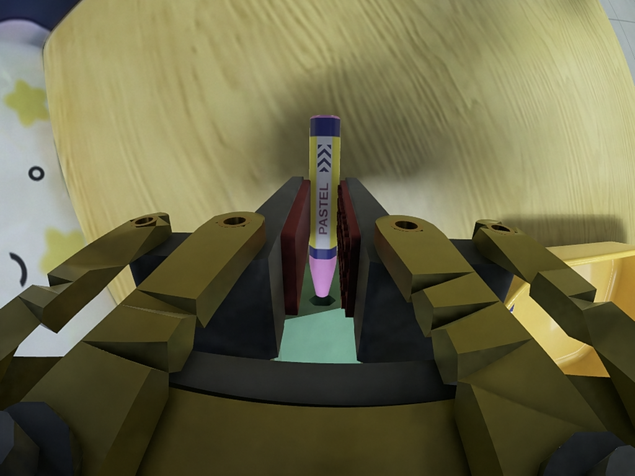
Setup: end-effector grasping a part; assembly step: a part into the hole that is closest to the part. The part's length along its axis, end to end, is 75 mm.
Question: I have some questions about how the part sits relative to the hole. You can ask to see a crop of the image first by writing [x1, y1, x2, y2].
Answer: [250, 200, 410, 360]
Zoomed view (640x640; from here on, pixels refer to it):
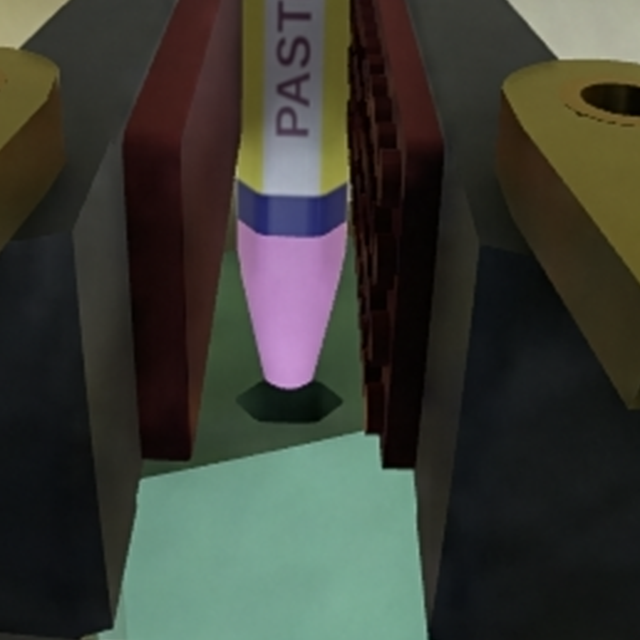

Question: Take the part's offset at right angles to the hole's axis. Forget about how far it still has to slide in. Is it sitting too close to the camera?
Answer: Yes

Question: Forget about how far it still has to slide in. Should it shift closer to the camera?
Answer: No

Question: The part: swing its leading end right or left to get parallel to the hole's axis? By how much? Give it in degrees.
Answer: 0.8° right

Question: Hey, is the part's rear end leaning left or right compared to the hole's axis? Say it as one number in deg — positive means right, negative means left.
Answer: 0.8

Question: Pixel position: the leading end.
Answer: [288, 380]

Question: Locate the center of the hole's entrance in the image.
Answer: [289, 400]

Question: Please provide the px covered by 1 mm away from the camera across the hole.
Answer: 3.9

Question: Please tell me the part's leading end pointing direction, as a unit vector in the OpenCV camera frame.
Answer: [-0.01, 0.95, 0.31]

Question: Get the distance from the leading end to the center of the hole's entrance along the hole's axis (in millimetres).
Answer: 4.1

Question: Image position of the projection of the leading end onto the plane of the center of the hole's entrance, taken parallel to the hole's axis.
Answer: [288, 412]

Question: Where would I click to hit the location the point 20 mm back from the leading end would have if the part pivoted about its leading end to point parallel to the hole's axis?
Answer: [289, 208]

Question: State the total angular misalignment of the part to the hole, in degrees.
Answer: 4.4
